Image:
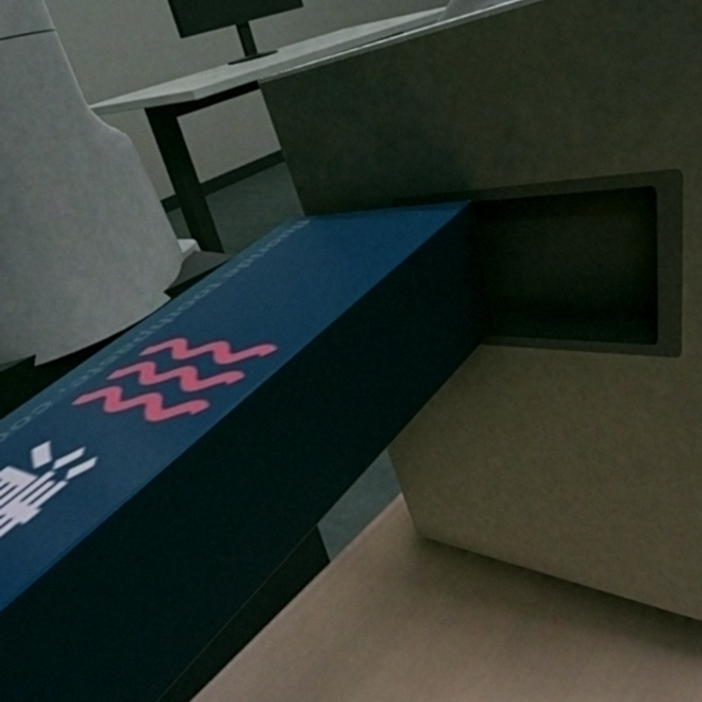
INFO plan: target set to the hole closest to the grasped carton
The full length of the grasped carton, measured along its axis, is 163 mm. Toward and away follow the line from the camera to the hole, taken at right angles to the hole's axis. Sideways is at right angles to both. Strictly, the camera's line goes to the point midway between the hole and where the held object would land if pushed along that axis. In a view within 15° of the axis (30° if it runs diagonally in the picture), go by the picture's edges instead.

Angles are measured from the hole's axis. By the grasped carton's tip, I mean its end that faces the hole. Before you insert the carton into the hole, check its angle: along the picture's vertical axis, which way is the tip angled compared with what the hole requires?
Up
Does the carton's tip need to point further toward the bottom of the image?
Yes
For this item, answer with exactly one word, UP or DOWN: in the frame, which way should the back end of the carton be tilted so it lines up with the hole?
UP
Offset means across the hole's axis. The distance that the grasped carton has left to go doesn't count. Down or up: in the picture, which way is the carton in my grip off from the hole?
up
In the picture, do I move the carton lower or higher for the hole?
Move it lower in the picture.
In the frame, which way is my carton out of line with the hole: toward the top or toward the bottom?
top
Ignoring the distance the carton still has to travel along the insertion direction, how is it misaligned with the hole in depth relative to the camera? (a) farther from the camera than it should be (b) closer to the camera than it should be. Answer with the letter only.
a
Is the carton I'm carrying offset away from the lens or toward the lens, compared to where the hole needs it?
It's offset away from the lens.
